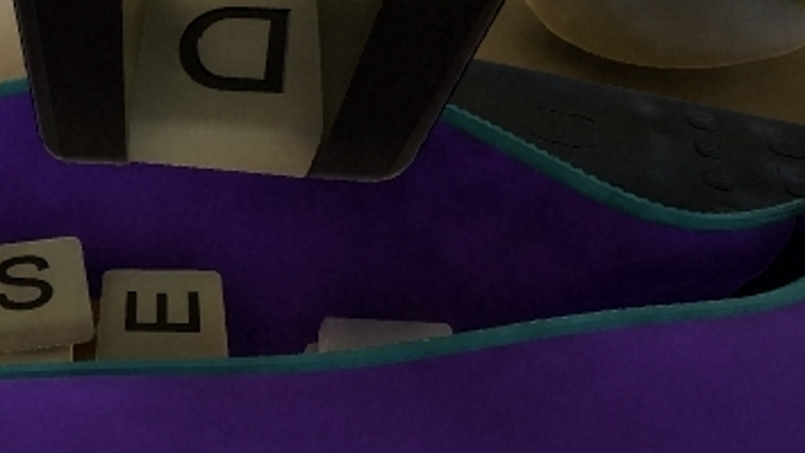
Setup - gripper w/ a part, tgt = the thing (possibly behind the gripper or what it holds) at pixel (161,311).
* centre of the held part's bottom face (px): (223, 97)
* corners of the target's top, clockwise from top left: (102, 266), (221, 267), (231, 364), (94, 361)
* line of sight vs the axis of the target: 41.7°
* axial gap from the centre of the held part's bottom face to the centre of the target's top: 34.0 mm
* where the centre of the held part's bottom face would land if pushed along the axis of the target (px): (190, 331)
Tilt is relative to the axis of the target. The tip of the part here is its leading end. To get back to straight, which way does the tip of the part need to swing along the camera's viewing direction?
Toward the camera
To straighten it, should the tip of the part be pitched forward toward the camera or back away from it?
The tip should be pitched forward toward the camera.
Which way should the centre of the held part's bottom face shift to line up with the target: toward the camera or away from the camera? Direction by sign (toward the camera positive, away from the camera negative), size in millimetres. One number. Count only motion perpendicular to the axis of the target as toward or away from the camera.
-3.3
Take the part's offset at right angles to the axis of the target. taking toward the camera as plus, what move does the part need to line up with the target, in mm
-3.3 mm
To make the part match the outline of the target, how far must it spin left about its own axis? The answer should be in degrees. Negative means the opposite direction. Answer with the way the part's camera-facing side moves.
-8.6
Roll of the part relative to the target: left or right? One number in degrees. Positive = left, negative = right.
8.6
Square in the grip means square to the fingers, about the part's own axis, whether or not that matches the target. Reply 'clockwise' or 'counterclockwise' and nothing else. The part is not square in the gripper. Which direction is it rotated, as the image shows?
clockwise
